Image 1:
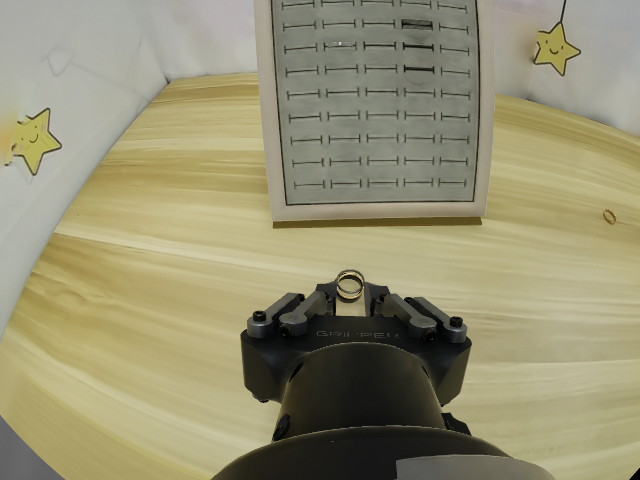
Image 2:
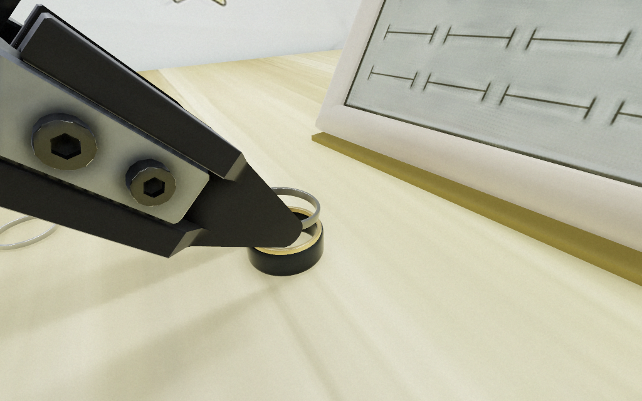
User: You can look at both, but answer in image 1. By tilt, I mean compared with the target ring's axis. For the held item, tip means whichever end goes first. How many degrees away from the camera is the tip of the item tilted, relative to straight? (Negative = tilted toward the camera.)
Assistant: -7°
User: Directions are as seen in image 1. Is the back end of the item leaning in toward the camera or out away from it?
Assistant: away
